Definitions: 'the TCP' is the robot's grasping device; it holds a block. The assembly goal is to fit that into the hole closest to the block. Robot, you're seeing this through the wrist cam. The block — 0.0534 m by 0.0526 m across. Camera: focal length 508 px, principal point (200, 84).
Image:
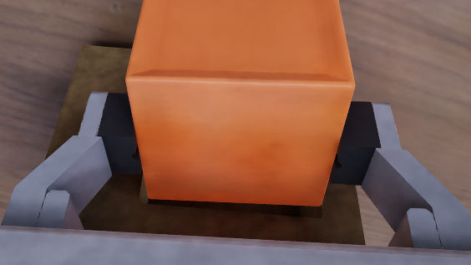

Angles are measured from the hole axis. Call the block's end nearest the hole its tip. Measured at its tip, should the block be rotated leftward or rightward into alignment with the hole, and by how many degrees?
Leftward, 5°
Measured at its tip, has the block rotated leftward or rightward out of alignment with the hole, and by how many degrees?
Rightward, 5°
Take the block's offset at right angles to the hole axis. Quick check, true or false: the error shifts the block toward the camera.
True
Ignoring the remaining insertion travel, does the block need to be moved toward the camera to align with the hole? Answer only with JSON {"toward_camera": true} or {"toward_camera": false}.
{"toward_camera": false}
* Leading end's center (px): (235, 135)
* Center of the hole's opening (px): (232, 138)
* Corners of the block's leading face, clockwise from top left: (166, 78), (308, 82), (321, 208), (147, 200)
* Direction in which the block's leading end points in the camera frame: [0.03, 0.69, 0.73]
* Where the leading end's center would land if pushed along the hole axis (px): (233, 145)
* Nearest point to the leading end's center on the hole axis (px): (233, 128)
